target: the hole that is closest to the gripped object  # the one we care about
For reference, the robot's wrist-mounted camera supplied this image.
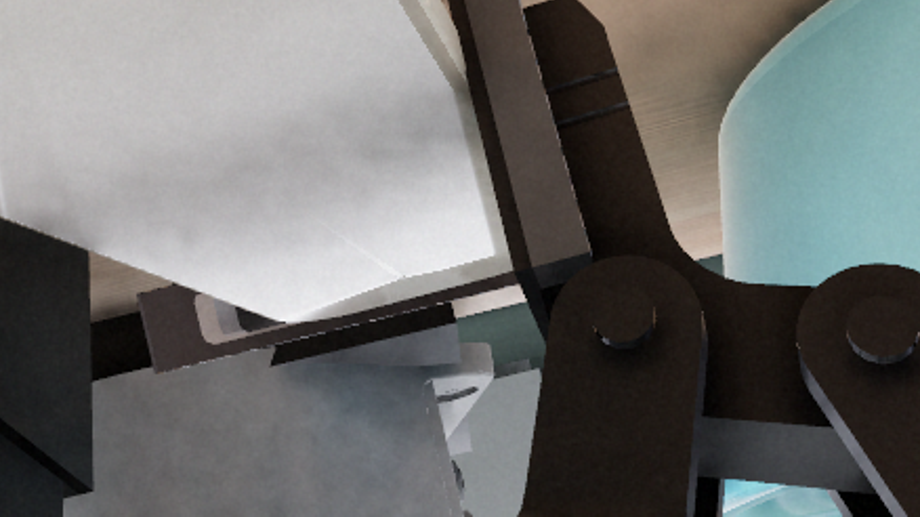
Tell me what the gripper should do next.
Swing the gripped object's back end 9° right and 7° down in the image, pivoting on its leading end. Shift the gripped object 14.0 mm left and 1.3 mm down in the image. Then slide it straight in.
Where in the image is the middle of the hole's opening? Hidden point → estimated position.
[349, 282]
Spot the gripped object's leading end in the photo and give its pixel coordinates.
[423, 275]
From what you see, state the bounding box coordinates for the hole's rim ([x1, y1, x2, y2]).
[211, 225, 491, 339]
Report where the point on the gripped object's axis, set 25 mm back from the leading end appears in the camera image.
[394, 254]
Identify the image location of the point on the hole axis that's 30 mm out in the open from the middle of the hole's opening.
[336, 283]
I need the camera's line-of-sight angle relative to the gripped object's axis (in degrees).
13
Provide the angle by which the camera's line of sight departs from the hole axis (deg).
4
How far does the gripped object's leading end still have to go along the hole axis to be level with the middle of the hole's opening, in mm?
Unclear when looking along the axis: probably 11 to 38 mm. A side view would help.
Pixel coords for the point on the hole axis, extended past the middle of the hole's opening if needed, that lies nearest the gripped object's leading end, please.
[343, 283]
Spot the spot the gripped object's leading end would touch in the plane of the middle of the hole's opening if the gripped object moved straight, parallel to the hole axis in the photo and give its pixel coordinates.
[424, 275]
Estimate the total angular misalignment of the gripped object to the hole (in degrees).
12
